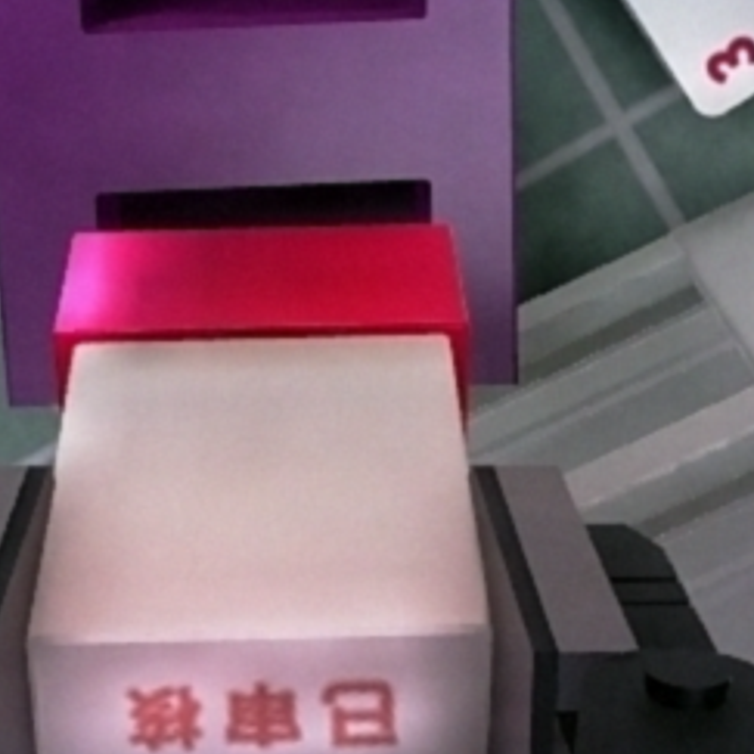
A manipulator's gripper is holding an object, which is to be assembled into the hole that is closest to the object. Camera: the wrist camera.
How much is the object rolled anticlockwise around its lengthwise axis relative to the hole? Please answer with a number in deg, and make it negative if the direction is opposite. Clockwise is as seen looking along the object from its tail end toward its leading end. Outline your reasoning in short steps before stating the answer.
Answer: Across its leading end, its midline runs from (79,309) to (449,299)
Matched to the hole, that would run from (79,312) to (449,296)
So it's rolled about 1° clockwise
Answer: -1
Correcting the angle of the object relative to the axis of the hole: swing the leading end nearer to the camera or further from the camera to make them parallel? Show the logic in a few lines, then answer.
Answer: Leading end at (264,304)
50 mm back along its center line: (262,600)
If it were straight, that would be at (262,510)
The difference has a component of 93.8 px further from the camera
At about 11.69 px/mm, that's 93.8 / 11.69 = 8.0 mm
Its tail end leans asin(8.0 / 50) = 9° that way, so its leading end points nearer to the camera
Answer: Further
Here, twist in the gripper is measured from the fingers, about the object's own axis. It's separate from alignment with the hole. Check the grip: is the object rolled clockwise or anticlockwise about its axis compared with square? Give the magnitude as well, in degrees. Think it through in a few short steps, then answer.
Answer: Across its leading end, its midline runs from (79,309) to (449,299)
Square in the fingers, that would run from (79,304) to (449,304)
So it's rolled about 2° anticlockwise
Answer: 2° anticlockwise
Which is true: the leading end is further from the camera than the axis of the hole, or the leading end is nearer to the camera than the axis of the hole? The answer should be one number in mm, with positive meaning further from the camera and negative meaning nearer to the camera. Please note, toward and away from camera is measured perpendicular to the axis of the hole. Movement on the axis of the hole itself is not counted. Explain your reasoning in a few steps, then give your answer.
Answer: Leading end at (264,304), hole at (266,266)
Gap along the axis ≈ 35.8 mm
Pushed straight in, it lands at (265,208)
Its miss has a component of 57.9 px nearer to the camera
Scale that way ≈ 8.06 px/mm
Offset = 57.9 / 8.06 = 7.2 mm
Answer: -7.2
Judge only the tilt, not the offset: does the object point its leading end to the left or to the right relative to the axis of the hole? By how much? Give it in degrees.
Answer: 0°
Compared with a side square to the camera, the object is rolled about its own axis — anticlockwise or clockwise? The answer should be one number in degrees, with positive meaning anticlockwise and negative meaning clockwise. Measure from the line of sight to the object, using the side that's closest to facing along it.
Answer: 2
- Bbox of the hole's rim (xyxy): [94, 178, 434, 351]
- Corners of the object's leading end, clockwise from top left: (72,230), (450,221), (448,375), (85,384)
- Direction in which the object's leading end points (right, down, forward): [-0.01, -0.45, 0.89]
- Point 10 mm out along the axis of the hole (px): (266,292)
